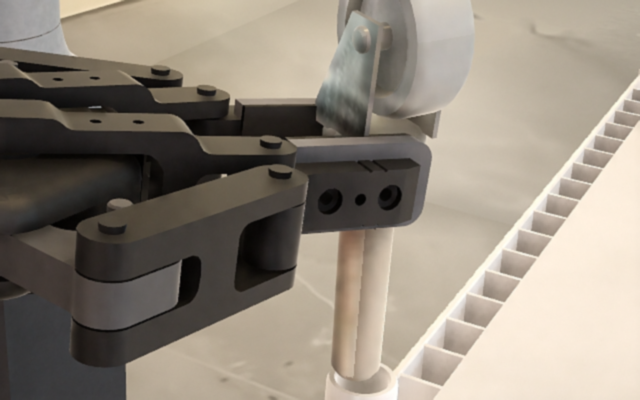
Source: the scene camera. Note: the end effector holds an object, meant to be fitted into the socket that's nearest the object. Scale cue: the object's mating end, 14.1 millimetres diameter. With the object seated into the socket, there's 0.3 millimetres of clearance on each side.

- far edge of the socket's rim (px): (363, 361)
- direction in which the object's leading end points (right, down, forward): [-0.06, 0.90, 0.42]
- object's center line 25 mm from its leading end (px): (360, 292)
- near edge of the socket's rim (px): (361, 393)
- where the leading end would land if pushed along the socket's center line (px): (353, 380)
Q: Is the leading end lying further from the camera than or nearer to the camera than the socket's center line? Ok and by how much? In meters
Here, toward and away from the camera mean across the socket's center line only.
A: 0.0020 m nearer
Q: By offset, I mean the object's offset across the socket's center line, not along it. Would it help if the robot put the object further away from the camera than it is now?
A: Yes
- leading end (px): (353, 371)
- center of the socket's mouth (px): (362, 377)
